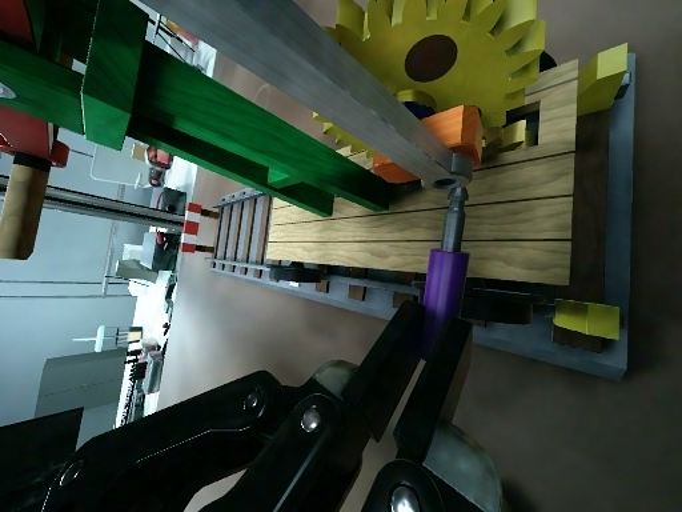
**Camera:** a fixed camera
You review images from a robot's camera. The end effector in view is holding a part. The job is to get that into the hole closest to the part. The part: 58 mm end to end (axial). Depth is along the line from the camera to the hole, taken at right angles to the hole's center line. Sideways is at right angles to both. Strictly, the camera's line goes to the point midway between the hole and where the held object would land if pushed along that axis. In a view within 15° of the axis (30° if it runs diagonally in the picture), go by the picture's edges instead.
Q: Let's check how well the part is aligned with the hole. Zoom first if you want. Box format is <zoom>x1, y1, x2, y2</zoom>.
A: <zoom>390, 150, 550, 310</zoom>
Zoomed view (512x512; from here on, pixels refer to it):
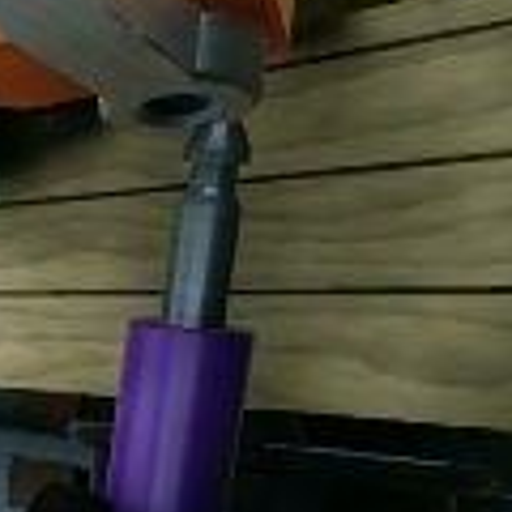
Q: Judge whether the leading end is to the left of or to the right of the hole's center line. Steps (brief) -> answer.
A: Leading end at [220, 125], hole at [176, 111]
Gap along the axis ≈ 2.1 mm
Pushed straight in, it lands at [221, 103]
Its miss has a component of 45.1 px to the right
Scale that way ≈ 11.29 px/mm
Offset = 45.1 / 11.29 = 4.0 mm
Answer: Right
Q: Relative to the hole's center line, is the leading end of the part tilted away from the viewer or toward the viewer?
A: Toward
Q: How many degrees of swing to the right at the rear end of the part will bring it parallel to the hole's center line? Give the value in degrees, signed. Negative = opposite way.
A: +4
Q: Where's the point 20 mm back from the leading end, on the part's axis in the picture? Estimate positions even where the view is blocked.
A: [190, 327]
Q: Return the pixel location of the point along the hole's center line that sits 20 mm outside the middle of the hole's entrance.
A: [162, 306]
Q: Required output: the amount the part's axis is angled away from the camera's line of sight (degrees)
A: 81
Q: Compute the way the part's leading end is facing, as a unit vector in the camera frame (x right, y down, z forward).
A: [0.06, -0.98, -0.16]
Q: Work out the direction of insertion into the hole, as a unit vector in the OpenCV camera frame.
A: [0.10, -0.99, 0.05]
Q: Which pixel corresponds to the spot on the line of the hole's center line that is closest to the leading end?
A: [175, 131]
